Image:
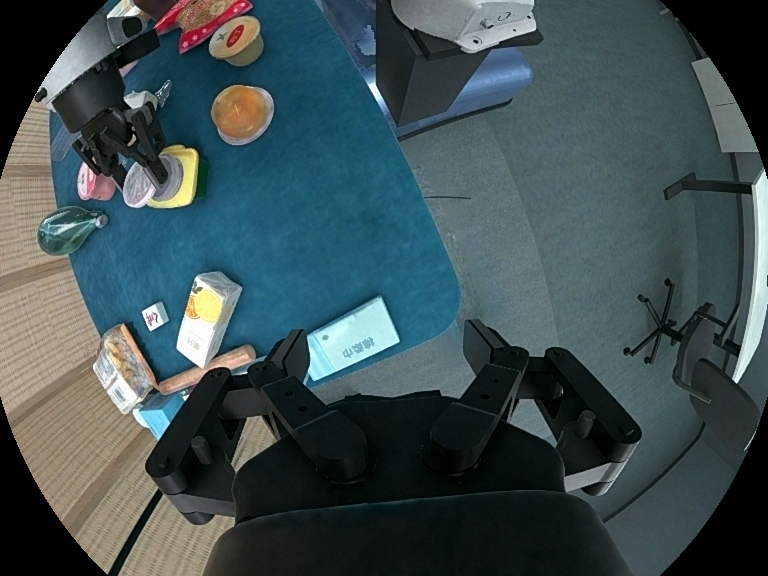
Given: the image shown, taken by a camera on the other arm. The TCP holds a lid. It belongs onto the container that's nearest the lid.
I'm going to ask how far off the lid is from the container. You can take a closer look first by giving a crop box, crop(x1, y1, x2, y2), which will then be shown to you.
crop(100, 130, 200, 230)
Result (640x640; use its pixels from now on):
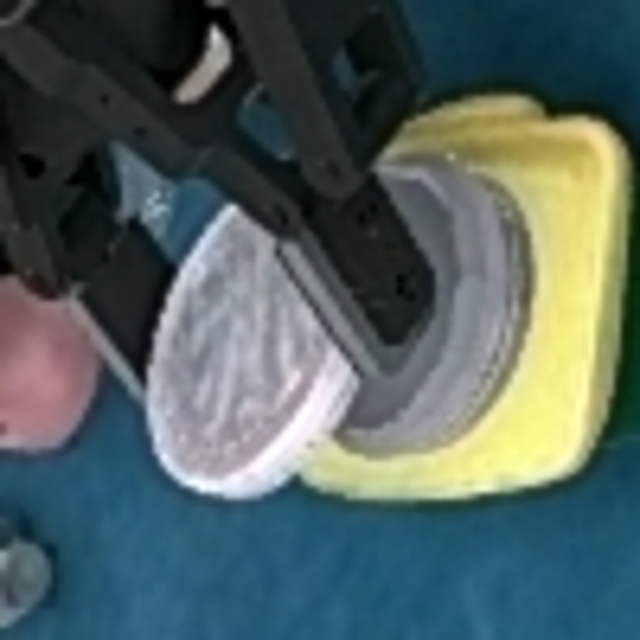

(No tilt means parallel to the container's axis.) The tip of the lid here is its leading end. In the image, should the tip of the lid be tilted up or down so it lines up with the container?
up

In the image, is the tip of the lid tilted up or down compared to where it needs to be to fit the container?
down

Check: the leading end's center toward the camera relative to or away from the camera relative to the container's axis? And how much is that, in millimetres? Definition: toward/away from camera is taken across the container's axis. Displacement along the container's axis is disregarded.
Away, 9.6 mm

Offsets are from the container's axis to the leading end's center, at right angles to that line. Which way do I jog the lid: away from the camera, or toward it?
toward

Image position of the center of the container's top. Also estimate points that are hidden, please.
[367, 301]

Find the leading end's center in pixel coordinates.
[275, 339]

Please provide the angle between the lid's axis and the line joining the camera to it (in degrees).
51 degrees

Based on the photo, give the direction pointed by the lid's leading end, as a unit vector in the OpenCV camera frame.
[-0.05, -0.04, 1.00]

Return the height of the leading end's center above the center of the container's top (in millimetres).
16.0 mm

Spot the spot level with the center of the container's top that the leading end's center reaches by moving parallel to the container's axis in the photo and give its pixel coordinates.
[329, 343]
